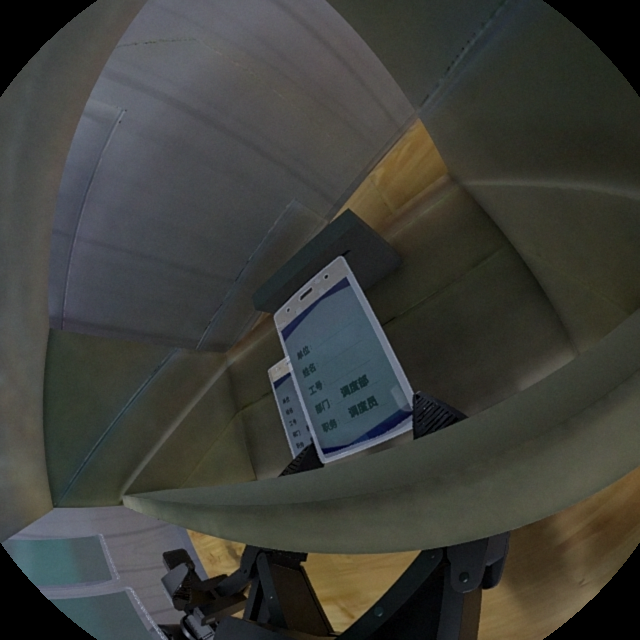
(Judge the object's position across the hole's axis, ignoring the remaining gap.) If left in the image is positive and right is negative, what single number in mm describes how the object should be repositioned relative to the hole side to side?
-8.3 mm

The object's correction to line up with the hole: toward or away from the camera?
Away

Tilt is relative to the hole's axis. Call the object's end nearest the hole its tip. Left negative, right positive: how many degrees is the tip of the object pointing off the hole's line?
-2°

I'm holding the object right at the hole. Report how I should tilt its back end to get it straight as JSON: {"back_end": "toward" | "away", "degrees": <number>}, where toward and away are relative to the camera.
{"back_end": "away", "degrees": 3}

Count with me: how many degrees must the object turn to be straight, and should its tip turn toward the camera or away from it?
3 degrees, toward the camera.
